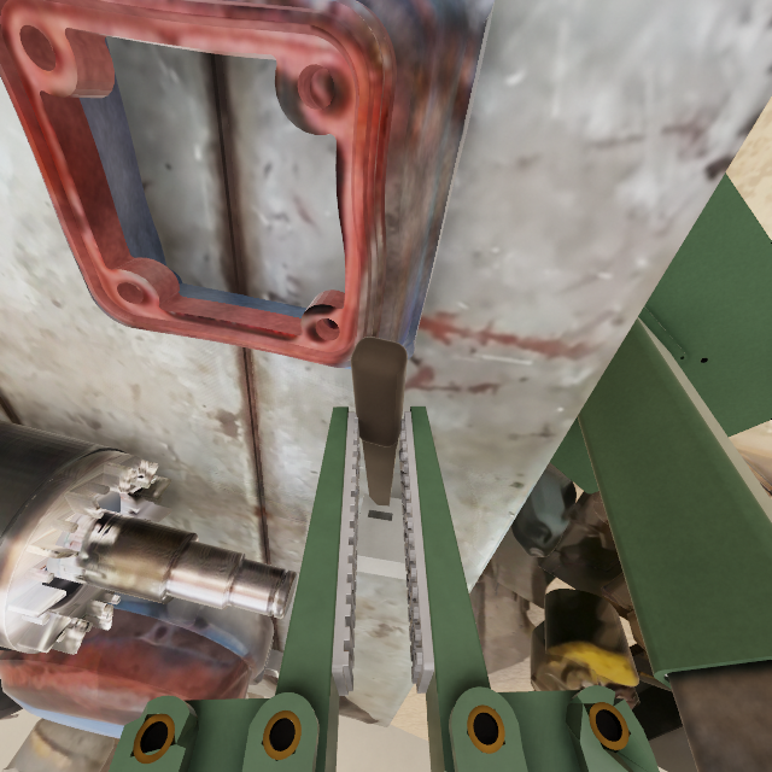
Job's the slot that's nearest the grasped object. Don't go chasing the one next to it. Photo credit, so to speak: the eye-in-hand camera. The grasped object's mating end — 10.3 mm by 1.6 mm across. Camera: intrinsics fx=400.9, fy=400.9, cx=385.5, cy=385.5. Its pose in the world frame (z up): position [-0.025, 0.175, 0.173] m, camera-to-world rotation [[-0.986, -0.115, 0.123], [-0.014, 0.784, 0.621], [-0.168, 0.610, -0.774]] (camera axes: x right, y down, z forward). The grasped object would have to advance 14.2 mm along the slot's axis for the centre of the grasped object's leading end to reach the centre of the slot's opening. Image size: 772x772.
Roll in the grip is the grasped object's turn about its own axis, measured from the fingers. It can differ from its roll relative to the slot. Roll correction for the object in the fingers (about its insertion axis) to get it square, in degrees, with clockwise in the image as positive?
-17°

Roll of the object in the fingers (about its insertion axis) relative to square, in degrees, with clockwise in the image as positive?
17°

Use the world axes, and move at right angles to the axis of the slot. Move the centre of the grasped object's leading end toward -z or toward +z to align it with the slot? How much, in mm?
+z, 0.4 mm

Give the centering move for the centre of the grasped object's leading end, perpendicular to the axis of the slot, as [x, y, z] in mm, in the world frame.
[0.0, 0.1, 0.4]

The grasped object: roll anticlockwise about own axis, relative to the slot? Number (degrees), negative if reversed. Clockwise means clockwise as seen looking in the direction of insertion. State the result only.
-6

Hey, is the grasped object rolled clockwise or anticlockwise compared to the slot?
clockwise

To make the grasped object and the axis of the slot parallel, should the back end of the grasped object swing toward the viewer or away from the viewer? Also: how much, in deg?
away, 5°

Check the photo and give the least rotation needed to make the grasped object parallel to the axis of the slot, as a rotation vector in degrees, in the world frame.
[4, 1, 3]

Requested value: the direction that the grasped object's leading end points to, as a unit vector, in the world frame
[0.05, 0.95, -0.30]
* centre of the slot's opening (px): [380, 515]
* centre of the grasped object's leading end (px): [379, 504]
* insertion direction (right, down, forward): [0.03, 0.62, 0.78]
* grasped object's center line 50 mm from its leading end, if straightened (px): [374, 455]
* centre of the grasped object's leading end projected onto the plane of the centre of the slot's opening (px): [380, 514]
